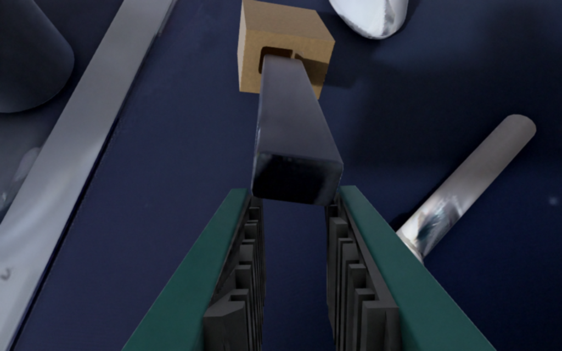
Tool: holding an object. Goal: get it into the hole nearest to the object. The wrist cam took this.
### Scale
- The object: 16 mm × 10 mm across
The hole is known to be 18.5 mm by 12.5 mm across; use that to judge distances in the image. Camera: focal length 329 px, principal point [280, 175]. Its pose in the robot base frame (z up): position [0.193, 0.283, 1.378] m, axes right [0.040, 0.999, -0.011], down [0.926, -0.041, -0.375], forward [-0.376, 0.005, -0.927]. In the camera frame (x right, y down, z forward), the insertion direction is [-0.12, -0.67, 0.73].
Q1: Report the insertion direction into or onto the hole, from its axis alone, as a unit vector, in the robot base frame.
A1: [-0.90, -0.09, -0.42]

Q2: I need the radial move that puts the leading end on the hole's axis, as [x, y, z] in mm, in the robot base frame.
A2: [-0.1, 0.4, 0.1]

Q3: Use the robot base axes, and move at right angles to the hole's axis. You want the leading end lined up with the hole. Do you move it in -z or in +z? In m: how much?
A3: +z, 0.0001 m

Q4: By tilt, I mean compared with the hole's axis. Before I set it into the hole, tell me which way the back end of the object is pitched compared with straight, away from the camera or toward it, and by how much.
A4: Toward the camera by 13.4°

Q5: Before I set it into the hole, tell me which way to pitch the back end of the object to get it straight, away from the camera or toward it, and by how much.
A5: Away from the camera by 13.4°

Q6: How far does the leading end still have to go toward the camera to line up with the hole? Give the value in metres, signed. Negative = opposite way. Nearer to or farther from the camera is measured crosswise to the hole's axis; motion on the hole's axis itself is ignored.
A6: 0.0001

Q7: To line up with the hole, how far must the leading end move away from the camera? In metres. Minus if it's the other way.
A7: -0.0001

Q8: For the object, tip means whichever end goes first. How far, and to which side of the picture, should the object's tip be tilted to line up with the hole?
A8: 1.7° to the left

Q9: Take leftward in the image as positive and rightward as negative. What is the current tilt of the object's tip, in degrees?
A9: -1.7°

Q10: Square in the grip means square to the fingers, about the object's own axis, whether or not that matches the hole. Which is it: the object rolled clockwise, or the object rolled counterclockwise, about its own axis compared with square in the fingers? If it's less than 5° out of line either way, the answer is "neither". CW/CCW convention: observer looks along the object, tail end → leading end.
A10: clockwise

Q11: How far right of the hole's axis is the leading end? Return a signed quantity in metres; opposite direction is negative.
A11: -0.0004
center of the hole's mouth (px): [280, 62]
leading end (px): [281, 68]
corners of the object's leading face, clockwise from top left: [264, 52], [302, 59], [297, 83], [260, 77]
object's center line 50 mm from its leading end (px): [286, 107]
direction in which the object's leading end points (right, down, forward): [-0.03, -0.51, 0.86]
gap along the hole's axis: 0.0052 m
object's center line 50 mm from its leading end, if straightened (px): [301, 139]
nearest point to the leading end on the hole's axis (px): [282, 68]
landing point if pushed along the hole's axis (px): [280, 63]
